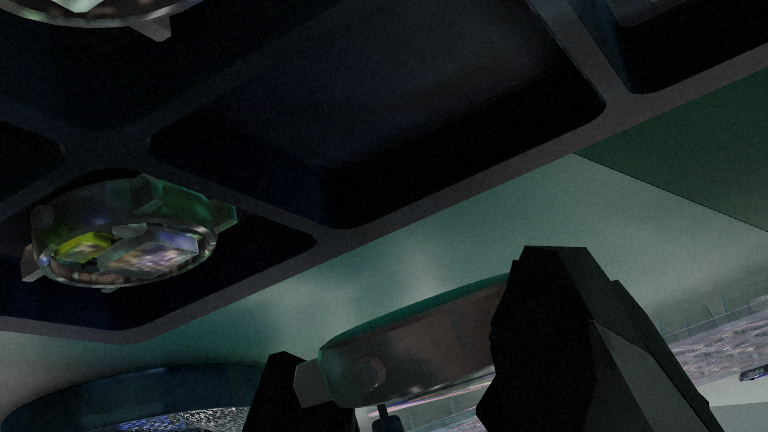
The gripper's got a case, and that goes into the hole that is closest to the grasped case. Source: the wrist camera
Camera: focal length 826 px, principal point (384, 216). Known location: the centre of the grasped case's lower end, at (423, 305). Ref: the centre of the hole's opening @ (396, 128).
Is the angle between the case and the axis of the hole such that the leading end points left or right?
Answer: left
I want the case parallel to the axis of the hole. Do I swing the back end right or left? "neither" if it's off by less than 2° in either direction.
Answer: left
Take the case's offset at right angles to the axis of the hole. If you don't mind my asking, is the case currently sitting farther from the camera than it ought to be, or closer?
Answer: closer
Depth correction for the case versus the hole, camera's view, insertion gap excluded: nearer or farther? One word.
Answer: farther
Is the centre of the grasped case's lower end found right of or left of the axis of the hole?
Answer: left
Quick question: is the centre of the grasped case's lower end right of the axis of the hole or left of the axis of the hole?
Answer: left
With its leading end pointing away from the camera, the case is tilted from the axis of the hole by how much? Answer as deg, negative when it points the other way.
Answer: -19
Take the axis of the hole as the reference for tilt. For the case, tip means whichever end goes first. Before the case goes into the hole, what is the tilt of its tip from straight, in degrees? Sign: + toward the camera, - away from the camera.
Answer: +19°
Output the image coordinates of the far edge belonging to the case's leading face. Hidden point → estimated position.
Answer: (420, 299)
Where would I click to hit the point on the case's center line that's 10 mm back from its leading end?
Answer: (445, 365)
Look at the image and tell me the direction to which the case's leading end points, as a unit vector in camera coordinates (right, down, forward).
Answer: [-0.34, -0.94, 0.06]
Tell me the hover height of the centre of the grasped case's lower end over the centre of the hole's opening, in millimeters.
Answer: 32.2 mm
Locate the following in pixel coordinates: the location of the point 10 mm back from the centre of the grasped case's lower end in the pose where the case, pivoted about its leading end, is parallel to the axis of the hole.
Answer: (439, 367)
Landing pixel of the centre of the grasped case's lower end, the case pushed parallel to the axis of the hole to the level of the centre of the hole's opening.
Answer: (376, 129)
